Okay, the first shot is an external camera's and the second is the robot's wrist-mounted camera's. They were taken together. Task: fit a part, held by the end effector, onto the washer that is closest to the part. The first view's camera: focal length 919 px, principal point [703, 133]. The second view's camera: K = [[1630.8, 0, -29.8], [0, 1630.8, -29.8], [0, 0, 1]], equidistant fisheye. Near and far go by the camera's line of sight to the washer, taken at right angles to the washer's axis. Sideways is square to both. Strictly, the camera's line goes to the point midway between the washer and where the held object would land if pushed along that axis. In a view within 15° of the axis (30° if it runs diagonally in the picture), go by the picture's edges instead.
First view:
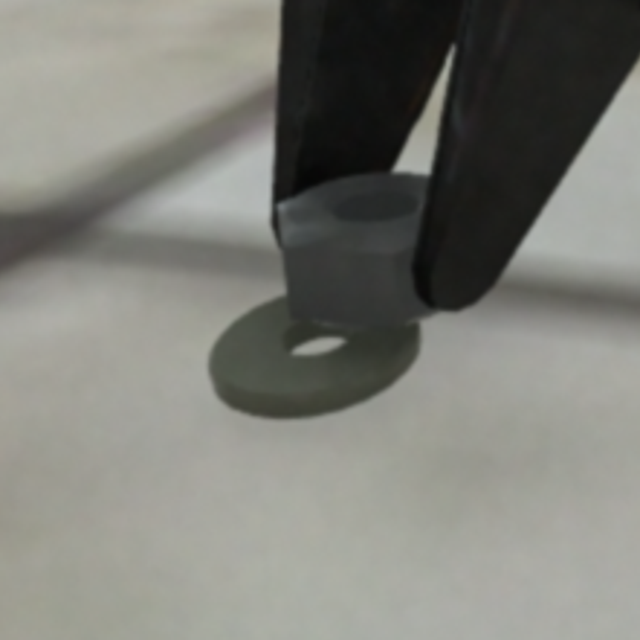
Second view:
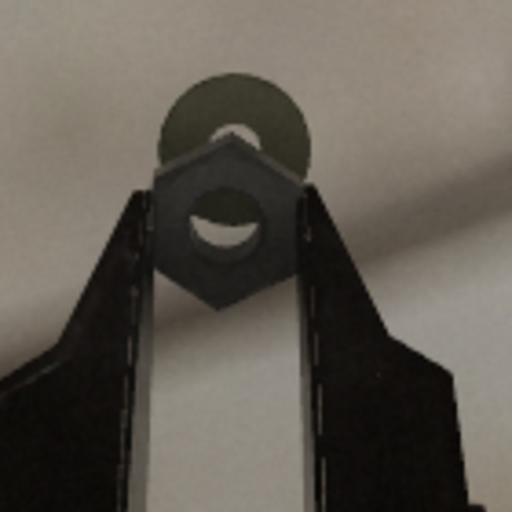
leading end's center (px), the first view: [383, 288]
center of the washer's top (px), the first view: [317, 334]
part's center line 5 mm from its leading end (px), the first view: [379, 234]
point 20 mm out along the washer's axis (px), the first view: [281, 102]
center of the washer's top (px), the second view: [234, 150]
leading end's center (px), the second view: [225, 212]
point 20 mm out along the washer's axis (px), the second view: [228, 172]
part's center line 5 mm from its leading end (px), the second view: [225, 222]
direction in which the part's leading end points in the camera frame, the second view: [0.16, -0.06, 0.99]
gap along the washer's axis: 1 mm
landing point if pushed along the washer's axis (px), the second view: [225, 210]
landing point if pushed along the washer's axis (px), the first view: [385, 301]
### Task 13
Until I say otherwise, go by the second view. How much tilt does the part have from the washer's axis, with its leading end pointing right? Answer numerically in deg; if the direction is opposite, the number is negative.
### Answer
-2
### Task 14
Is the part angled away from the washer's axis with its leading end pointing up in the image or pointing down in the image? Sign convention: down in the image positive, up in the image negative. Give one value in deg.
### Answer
-4
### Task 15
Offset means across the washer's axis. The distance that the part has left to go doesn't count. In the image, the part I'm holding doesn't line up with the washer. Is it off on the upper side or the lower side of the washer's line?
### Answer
lower
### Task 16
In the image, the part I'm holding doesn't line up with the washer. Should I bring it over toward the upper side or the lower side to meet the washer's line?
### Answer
upper
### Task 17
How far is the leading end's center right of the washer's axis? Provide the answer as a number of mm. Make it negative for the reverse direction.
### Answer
-1
